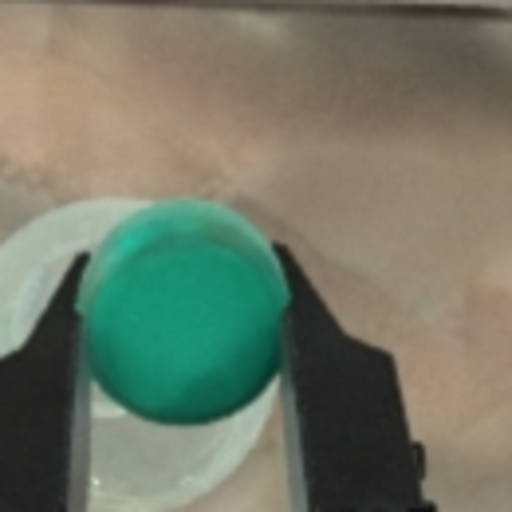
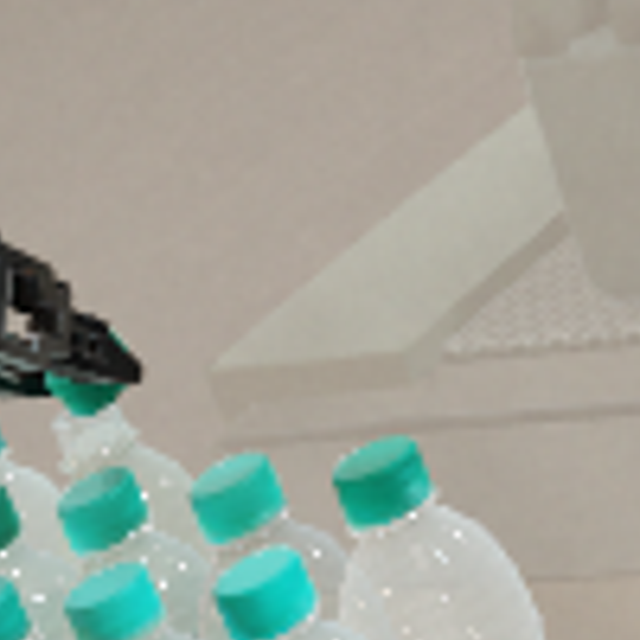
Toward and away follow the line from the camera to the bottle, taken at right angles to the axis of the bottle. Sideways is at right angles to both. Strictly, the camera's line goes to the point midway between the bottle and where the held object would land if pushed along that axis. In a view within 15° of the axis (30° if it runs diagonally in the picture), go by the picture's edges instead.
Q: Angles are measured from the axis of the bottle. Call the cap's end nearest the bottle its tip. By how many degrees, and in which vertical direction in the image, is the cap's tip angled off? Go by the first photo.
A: 23° up
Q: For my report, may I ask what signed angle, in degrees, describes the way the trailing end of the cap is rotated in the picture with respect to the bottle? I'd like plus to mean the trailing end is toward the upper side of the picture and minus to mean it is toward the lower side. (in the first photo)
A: -23°
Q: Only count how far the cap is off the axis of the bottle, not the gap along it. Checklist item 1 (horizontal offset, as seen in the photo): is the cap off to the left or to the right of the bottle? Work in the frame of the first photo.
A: Right
